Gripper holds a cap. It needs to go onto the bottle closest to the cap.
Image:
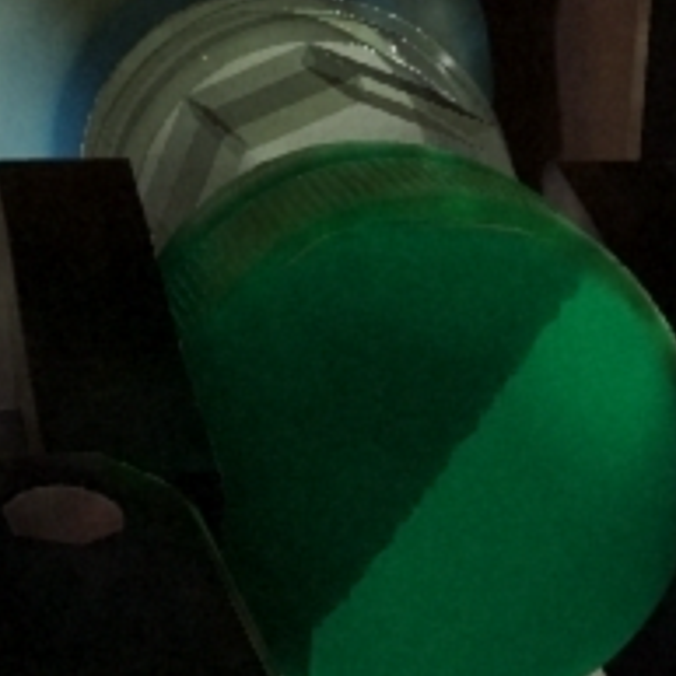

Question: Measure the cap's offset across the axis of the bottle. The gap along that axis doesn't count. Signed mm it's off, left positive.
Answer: 1.9 mm

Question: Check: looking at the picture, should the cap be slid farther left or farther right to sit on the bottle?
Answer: Farther right

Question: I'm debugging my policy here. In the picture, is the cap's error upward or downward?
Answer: Downward

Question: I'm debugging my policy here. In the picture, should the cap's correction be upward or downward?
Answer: Upward

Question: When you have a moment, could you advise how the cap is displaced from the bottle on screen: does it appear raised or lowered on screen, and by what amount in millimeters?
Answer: Lowered, 4.2 mm
